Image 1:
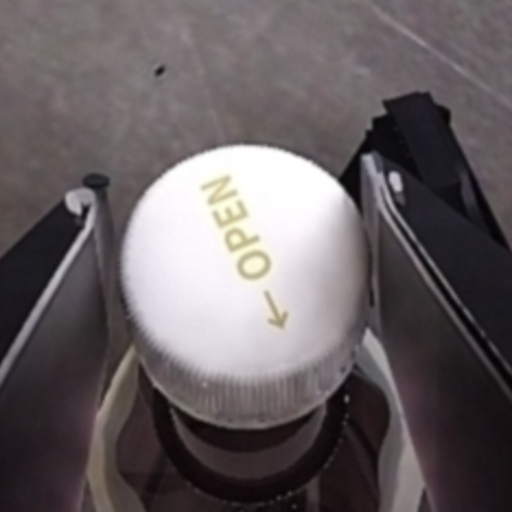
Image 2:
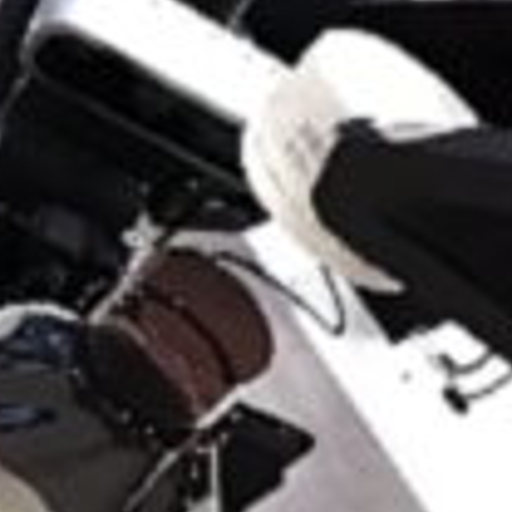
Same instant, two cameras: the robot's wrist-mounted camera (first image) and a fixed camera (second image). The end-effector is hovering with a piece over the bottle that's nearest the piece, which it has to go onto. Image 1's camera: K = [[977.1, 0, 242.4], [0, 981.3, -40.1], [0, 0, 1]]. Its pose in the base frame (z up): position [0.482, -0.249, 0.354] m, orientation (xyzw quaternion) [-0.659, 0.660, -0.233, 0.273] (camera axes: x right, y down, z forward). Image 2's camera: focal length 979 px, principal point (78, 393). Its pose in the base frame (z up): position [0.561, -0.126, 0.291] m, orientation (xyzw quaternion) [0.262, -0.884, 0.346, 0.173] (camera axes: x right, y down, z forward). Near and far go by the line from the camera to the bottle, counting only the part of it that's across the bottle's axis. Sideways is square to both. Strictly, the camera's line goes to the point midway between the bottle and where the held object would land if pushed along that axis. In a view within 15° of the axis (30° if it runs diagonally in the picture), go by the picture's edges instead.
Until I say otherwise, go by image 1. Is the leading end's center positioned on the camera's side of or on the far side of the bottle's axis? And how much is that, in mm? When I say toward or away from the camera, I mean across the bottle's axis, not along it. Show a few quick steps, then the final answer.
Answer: Image 1: leading end at (248, 305), bottle at (245, 362)
Image 2: leading end at (334, 200), bottle at (208, 311)
Let g be the gap along the axis, d the offset away from image 1's camera, and s the offset to the right in image 1
s ≈ 1.4 mm
In image 1 it looks 6.6 mm out along the axis: 0.34 g + 0.94 d - 0.01 s = 6.6
In image 2 it looks 21.5 mm out along the axis: 0.81 g - 0.21 d + 0.55 s = 21.5
Solving: g = 25.1 mm, d = -2.0 mm
So: 2.0 mm to the camera's side
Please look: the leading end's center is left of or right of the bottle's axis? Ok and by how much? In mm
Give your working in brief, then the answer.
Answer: Leading end at (248, 305), bottle at (245, 362)
Gap along the axis ≈ 25.0 mm
Pushed straight on, it lands at (256, 375)
Its miss has a component of 9.7 px right
Scale that way ≈ 6.79 px/mm
Offset = 9.7 / 6.79 = 1.4 mm
So: 1.4 mm right
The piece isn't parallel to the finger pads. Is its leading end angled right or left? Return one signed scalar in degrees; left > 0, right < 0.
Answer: 0
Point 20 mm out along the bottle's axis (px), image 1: (237, 307)
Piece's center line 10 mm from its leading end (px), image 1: (245, 270)
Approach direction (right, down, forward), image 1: [0.05, 0.67, 0.74]
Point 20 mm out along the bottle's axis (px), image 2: (296, 223)
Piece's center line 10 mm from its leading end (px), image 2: (388, 145)
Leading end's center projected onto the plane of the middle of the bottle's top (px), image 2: (220, 312)
